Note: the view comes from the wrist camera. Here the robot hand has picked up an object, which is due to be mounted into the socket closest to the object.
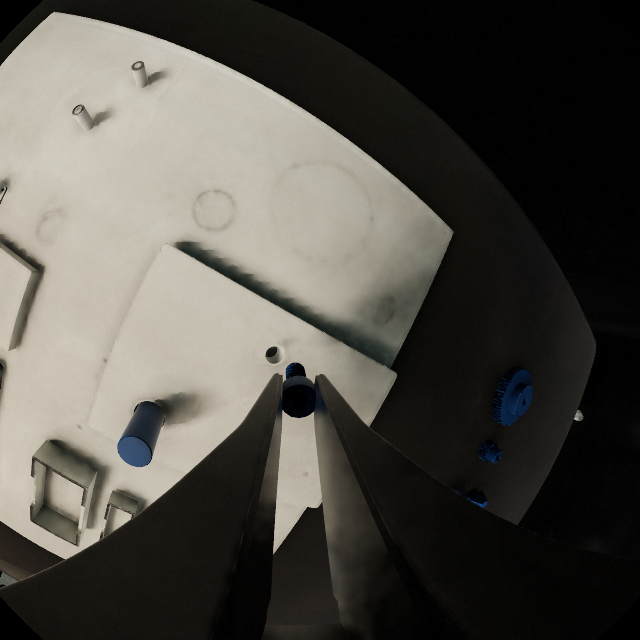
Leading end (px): (295, 370)
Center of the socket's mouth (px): (274, 355)
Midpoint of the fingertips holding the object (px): (296, 381)
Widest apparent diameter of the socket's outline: 18 px
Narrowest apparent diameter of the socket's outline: 17 px
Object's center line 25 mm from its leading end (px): (298, 398)
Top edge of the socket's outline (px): (274, 346)
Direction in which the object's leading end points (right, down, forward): [-0.13, -0.19, 0.97]
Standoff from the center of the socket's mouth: 30 mm
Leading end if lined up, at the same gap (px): (288, 372)
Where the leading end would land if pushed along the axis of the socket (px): (279, 354)

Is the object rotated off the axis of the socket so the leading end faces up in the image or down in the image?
Up

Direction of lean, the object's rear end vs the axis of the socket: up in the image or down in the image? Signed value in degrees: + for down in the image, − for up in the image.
+4.0

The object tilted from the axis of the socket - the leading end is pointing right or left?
Right
